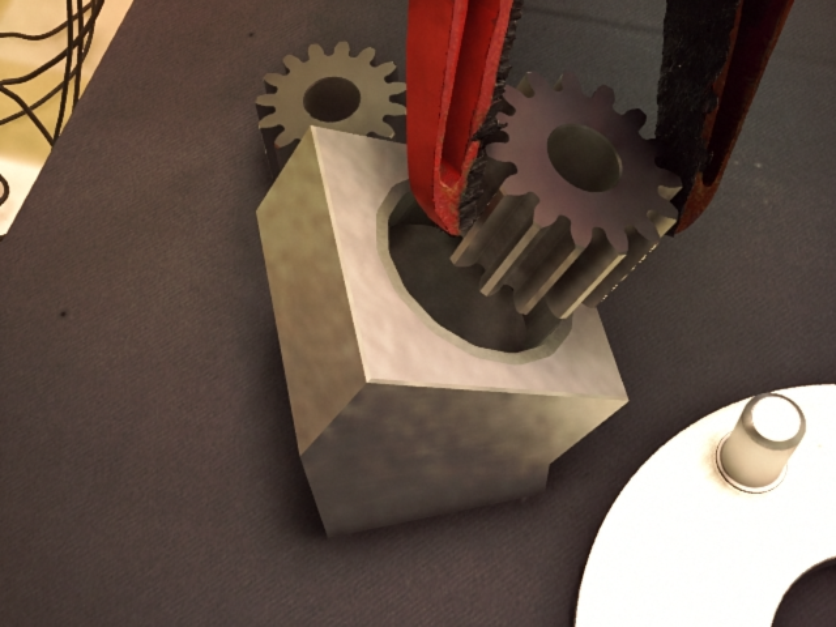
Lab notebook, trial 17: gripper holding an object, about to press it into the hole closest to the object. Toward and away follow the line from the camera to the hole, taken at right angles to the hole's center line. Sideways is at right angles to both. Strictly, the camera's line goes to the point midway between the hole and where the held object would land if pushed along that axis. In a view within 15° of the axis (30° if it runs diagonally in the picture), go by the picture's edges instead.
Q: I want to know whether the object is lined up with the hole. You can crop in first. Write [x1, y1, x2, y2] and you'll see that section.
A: [320, 40, 720, 440]
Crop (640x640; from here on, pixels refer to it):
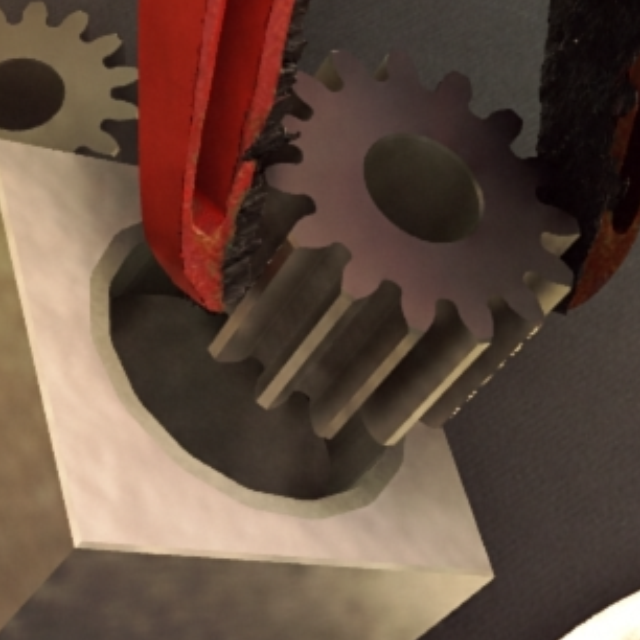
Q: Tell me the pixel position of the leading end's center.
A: [334, 301]
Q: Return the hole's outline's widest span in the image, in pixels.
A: 326 px
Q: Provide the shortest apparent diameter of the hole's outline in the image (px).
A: 212 px
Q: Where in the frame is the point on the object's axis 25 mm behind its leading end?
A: [423, 188]
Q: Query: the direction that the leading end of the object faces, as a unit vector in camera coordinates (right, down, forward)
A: [-0.34, 0.47, 0.81]
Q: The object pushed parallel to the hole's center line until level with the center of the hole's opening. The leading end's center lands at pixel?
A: [274, 366]
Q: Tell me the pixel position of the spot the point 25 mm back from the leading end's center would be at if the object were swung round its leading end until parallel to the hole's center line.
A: [448, 179]
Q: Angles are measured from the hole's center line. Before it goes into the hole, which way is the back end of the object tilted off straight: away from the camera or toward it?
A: The back end is tilted 10° toward the camera.
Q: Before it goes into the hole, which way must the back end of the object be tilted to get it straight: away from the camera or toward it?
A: The back end must be tilted 10° away from the camera.
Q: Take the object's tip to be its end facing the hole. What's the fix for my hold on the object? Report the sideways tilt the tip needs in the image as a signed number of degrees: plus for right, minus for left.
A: -3°
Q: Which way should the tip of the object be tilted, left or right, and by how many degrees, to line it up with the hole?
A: Left, 3 degrees
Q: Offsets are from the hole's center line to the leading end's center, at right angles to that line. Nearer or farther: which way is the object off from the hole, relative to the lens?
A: Farther
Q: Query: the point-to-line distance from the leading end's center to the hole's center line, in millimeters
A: 3 mm
